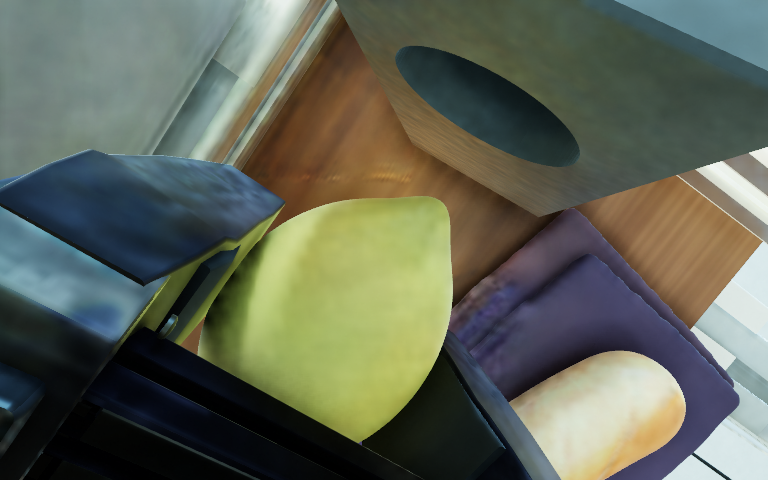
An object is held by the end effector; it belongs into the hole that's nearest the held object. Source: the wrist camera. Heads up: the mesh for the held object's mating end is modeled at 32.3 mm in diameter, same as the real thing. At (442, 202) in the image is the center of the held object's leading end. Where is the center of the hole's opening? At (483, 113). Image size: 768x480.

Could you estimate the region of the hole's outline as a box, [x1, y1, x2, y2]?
[395, 45, 579, 166]
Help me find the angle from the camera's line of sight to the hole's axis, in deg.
74.1°
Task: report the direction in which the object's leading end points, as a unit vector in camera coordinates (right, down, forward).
[0.66, -0.72, -0.23]
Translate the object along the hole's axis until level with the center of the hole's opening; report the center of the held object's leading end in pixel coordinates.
(491, 122)
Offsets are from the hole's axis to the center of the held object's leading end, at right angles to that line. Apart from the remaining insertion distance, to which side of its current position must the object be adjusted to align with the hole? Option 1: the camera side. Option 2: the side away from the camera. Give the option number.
1
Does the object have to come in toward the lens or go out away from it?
in
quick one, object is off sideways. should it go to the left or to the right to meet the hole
to the left
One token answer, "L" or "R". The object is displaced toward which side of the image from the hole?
R
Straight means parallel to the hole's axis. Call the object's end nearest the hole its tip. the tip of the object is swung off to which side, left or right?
right
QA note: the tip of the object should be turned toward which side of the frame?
Left
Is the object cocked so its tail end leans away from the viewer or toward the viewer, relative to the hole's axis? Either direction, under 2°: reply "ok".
away
